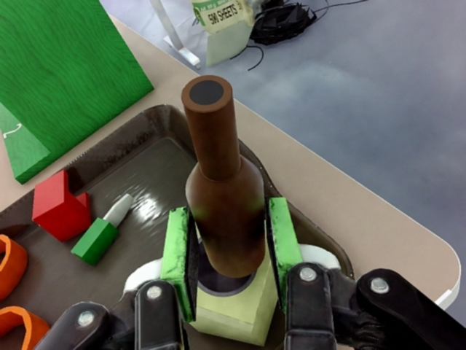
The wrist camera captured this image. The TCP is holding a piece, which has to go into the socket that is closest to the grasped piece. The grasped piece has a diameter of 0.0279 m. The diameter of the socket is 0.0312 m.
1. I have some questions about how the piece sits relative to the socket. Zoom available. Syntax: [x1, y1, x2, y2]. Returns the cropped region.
[120, 70, 360, 310]
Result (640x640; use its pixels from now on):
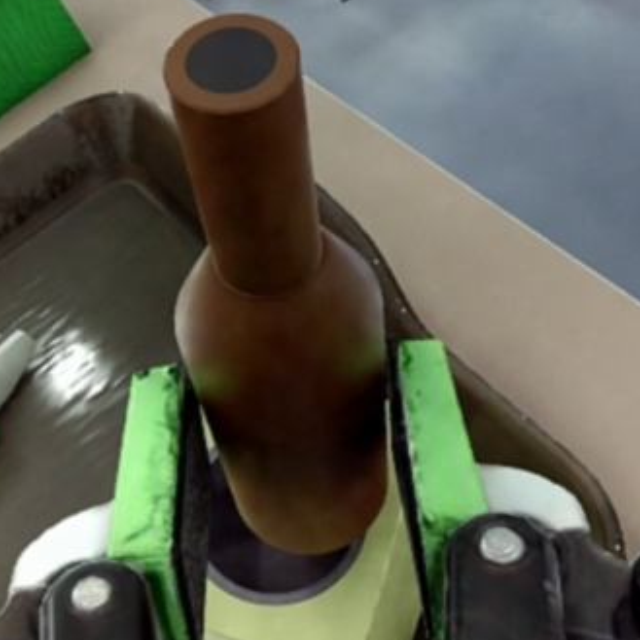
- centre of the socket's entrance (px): (275, 510)
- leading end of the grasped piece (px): (310, 479)
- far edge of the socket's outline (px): (274, 432)
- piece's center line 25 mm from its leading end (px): (298, 418)
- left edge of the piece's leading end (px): (233, 483)
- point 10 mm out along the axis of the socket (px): (274, 494)
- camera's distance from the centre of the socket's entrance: 20.2 cm
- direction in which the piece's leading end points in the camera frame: [0.08, 0.55, 0.83]
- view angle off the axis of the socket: 17°
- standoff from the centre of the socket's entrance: 0.0131 m
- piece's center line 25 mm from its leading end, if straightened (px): (311, 429)
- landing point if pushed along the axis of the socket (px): (310, 500)

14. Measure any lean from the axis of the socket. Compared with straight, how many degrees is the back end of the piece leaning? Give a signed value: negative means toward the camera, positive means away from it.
+4°

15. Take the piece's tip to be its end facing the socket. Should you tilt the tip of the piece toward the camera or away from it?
away

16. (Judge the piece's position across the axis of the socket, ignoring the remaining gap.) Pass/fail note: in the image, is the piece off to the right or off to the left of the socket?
Off to the right

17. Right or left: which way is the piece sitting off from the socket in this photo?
right

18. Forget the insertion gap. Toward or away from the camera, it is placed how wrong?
Too far away from the camera

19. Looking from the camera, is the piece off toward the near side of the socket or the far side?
Far side

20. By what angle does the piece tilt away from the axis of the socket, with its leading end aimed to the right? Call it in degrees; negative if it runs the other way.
5
